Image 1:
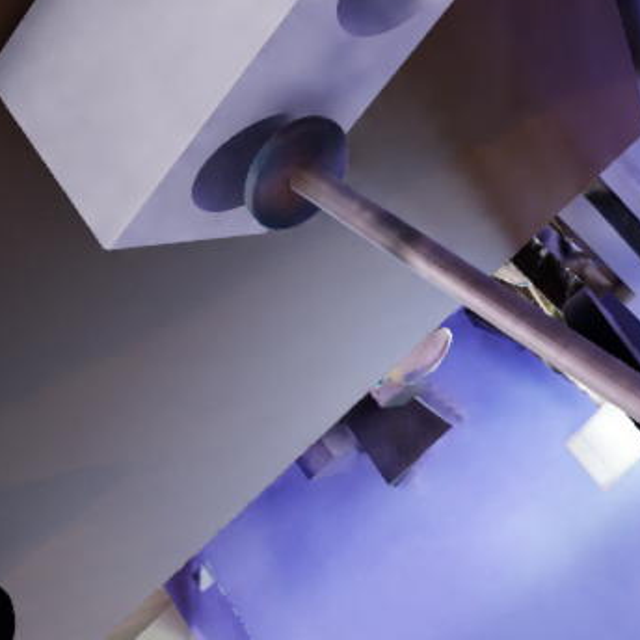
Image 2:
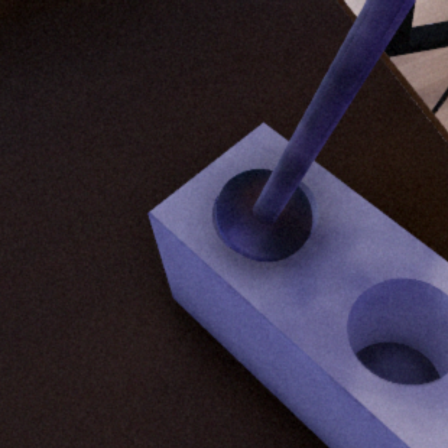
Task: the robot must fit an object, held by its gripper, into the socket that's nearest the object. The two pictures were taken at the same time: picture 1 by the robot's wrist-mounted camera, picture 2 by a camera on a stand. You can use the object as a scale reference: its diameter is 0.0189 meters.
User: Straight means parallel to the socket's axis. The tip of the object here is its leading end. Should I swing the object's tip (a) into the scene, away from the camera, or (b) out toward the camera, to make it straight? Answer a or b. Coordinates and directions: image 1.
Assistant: b
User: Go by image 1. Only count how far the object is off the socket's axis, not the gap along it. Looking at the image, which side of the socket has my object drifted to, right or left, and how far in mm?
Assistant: Right, 3.7 mm
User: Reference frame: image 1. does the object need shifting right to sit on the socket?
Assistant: no
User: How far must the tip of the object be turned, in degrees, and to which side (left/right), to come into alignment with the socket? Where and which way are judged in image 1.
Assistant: 13.3 degrees, right
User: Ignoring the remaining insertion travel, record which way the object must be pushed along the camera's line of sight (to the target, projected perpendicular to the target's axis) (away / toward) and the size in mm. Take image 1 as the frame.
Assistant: Toward, 1.0 mm
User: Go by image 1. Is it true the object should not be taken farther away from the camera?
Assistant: Yes
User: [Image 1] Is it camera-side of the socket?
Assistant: No.
